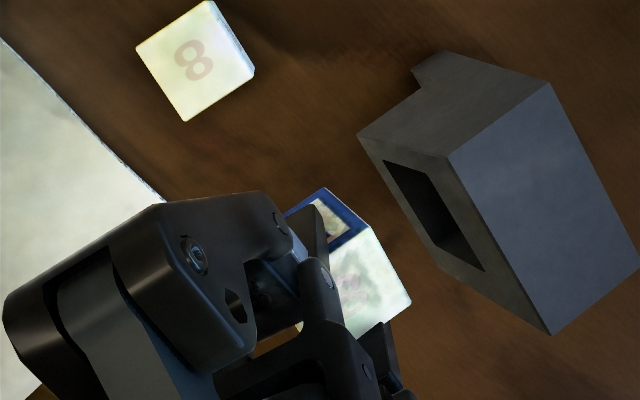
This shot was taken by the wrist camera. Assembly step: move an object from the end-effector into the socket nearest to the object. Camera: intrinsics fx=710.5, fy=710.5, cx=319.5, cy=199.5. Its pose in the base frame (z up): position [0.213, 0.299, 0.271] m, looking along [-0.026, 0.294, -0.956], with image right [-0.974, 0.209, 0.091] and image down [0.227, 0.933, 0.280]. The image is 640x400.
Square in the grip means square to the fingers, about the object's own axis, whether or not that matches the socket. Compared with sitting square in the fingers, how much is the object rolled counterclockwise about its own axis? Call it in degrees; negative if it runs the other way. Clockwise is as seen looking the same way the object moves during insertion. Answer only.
-9.7

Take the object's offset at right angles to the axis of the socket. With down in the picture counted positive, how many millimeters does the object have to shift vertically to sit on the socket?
3.9 mm

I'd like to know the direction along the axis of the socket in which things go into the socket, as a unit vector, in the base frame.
[-0.92, -0.34, -0.21]

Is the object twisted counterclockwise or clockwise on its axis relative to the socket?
Clockwise
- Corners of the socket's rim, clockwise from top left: (381, 158), (426, 173), (486, 273), (434, 245)

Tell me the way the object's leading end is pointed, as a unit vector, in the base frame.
[-0.92, -0.32, -0.21]
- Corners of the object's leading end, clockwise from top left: (323, 184), (371, 225), (414, 304), (365, 256)

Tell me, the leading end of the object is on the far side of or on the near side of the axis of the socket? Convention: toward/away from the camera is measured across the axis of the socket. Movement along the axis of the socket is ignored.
Near side

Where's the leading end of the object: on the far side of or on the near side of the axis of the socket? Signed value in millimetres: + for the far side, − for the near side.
-10.0

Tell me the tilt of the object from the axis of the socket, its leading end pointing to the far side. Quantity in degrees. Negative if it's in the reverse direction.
0.7
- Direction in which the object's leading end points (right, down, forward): [0.81, -0.57, 0.13]
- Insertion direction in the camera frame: [0.81, -0.58, 0.12]
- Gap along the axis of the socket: 22.2 mm
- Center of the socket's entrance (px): (431, 213)
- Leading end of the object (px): (367, 242)
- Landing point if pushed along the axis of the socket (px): (429, 197)

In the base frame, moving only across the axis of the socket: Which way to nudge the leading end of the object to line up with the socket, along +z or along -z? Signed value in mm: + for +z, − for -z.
-7.6
